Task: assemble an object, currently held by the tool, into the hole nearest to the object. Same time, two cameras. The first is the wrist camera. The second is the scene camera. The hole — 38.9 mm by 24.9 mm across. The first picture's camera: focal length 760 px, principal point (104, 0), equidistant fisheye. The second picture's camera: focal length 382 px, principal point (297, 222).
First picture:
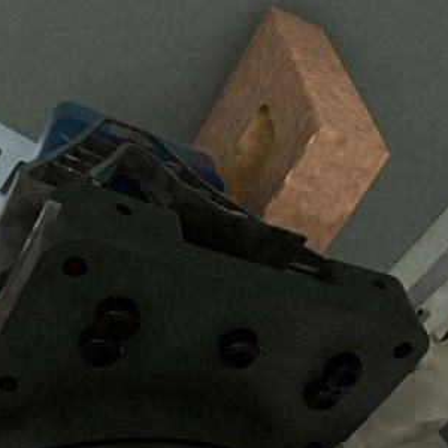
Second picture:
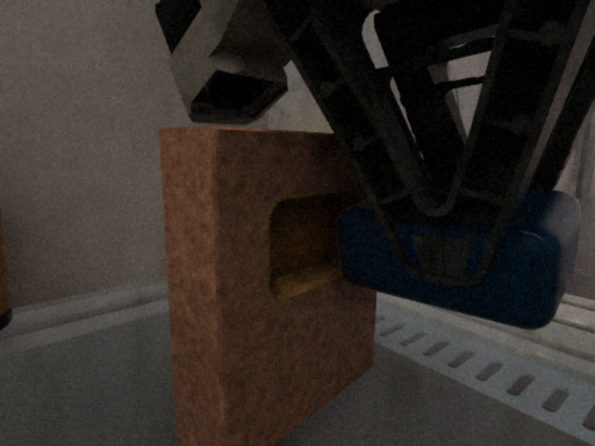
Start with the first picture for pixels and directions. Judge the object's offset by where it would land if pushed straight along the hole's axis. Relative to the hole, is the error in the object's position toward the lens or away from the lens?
Away from the lens
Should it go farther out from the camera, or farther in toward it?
Farther in toward the camera, 8.4 mm.
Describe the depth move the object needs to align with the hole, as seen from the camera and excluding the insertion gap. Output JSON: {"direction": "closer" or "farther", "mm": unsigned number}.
{"direction": "closer", "mm": 8.4}
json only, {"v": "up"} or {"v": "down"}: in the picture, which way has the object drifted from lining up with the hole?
{"v": "down"}
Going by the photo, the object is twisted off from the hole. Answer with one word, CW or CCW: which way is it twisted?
CCW
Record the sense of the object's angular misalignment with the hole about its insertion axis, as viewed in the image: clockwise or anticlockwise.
anticlockwise
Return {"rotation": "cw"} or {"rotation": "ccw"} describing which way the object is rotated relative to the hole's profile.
{"rotation": "ccw"}
